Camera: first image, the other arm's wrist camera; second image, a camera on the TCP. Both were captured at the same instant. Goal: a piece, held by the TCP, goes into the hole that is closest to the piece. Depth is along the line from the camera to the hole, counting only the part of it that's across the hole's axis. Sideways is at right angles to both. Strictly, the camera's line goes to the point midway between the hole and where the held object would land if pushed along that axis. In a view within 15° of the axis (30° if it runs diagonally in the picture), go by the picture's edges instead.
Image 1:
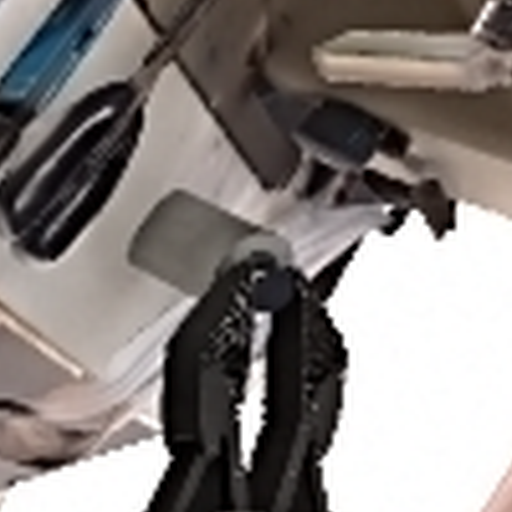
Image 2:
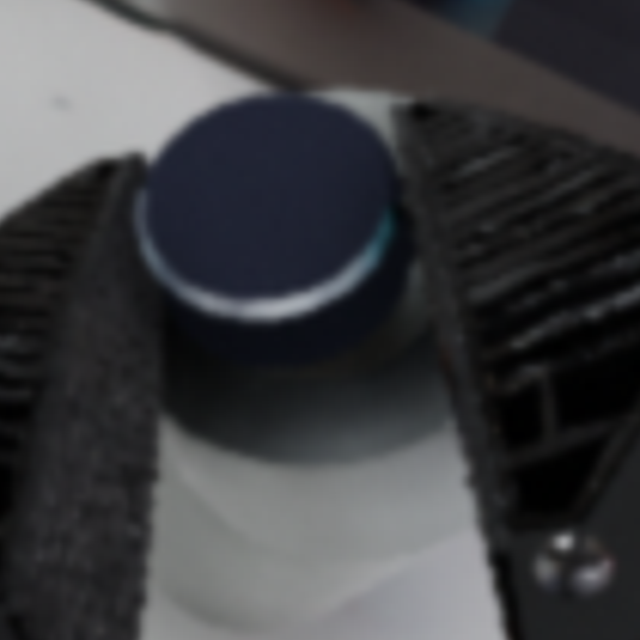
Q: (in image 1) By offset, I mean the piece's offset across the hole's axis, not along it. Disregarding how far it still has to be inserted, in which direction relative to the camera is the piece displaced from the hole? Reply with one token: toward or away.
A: toward
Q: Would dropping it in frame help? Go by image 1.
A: No
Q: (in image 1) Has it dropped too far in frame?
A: Yes
